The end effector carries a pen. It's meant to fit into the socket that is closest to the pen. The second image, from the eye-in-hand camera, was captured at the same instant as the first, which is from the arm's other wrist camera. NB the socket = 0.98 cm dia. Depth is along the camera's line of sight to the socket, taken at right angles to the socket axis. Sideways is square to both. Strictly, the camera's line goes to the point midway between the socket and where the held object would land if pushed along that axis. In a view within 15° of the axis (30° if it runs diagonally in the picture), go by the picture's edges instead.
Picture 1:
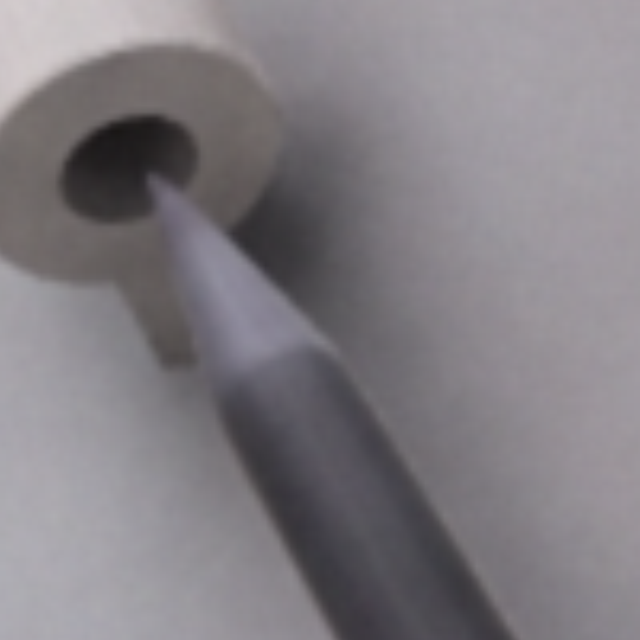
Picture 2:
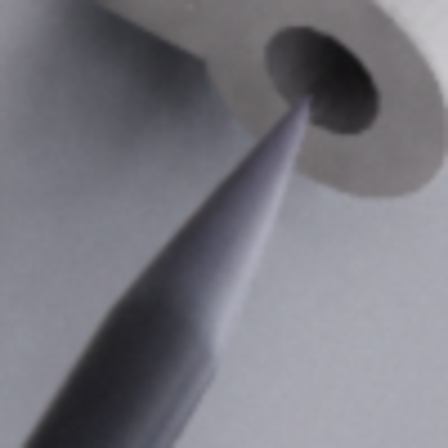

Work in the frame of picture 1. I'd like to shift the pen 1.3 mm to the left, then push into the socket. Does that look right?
Not yet. Swing the pen's tail end 3.5° to the left and 8.1° away from the viewer, pivoting on its leading end. Then make that move, and push it straight in.
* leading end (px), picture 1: (154, 177)
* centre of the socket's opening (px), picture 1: (129, 170)
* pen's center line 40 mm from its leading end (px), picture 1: (377, 559)
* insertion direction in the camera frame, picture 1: [-0.39, -0.72, 0.58]
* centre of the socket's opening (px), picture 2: (321, 80)
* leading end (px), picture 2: (308, 98)
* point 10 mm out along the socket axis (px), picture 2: (248, 162)
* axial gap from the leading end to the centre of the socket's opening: 0.9 mm
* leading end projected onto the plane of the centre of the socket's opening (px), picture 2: (314, 91)
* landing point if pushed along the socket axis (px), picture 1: (150, 169)
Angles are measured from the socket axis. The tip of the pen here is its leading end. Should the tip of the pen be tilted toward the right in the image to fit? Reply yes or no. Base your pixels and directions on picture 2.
yes
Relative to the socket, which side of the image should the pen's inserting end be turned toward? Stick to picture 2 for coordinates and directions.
Right
